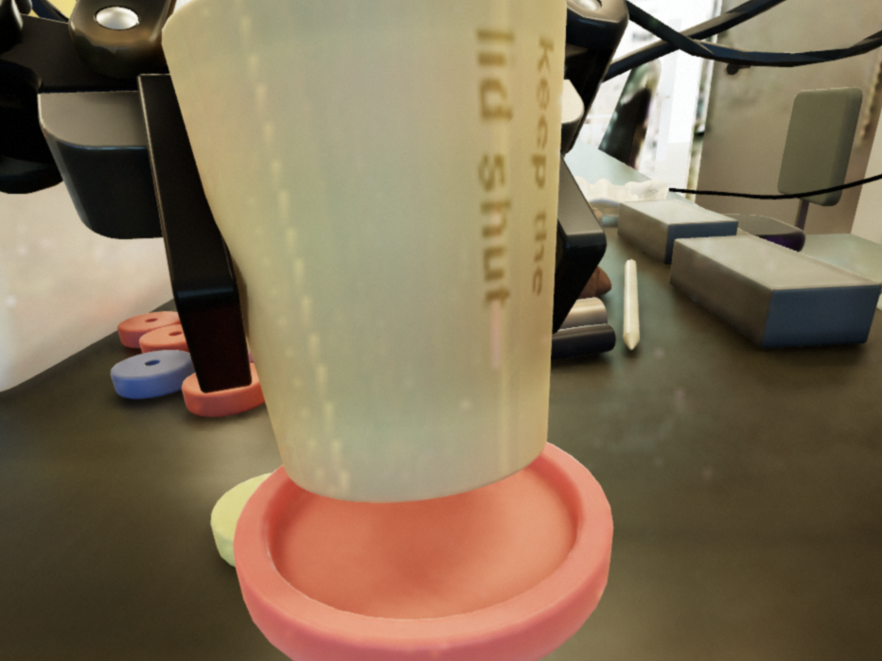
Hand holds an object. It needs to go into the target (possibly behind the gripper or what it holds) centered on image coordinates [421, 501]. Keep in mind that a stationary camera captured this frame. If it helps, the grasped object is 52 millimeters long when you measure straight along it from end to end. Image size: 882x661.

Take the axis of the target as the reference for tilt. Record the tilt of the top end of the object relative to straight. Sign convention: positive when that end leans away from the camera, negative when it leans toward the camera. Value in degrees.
8°
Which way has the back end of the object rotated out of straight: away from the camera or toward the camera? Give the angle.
Away from the camera, 8°
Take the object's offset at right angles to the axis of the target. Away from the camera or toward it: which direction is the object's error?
Away from the camera.
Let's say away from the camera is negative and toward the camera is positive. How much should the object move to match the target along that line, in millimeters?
+2.5 mm
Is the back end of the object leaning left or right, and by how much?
Left, 2°
